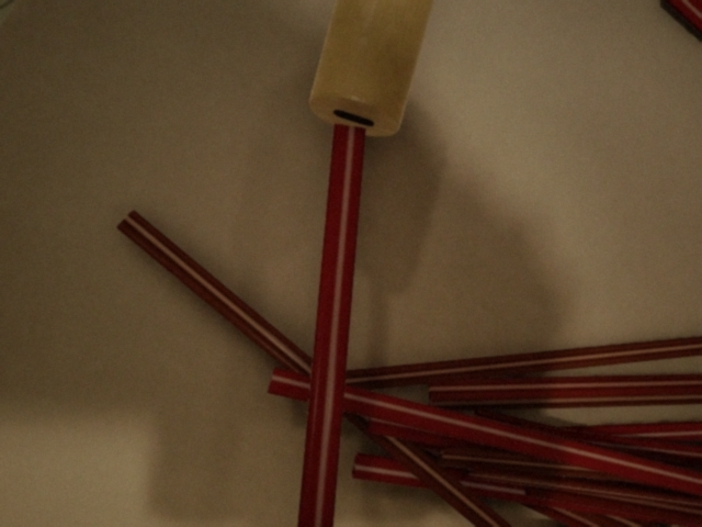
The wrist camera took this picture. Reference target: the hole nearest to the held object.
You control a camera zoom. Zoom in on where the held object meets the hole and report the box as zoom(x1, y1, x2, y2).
zoom(250, 40, 470, 260)
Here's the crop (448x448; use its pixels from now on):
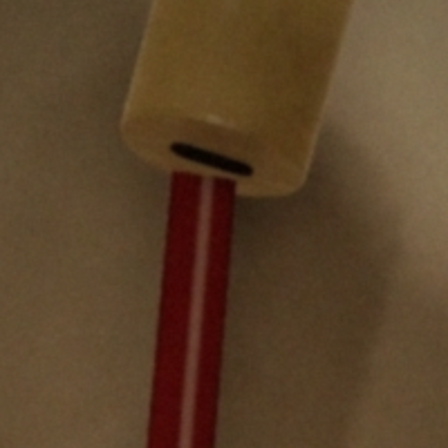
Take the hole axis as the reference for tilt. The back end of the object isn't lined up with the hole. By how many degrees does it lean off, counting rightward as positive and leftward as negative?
+9.6°
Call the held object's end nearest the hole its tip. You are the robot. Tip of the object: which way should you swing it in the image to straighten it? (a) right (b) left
a
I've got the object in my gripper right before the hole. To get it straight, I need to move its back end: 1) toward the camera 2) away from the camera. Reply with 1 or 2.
2
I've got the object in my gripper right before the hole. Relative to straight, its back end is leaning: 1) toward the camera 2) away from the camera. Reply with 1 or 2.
1
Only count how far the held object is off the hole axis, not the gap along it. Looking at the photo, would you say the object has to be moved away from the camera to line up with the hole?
Yes
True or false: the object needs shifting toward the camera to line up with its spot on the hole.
False
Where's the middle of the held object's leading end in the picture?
(203, 178)
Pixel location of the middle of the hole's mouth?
(211, 159)
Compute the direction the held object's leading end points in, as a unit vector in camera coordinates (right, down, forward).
[0.08, -0.99, 0.10]
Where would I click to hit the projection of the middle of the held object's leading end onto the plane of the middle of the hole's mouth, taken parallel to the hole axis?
(212, 146)
